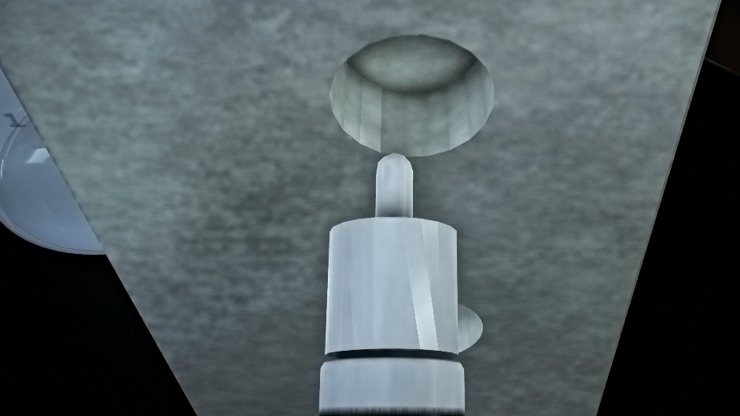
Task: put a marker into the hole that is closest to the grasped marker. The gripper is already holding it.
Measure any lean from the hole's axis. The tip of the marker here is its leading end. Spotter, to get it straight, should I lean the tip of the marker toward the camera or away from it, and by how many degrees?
Away from the camera, 24°
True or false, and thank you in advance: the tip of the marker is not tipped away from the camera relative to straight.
True
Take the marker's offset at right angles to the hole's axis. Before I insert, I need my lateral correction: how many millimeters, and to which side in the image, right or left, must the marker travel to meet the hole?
1.6 mm, right
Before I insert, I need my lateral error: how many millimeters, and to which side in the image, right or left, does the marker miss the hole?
1.6 mm, left
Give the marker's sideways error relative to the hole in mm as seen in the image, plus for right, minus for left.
-1.6 mm
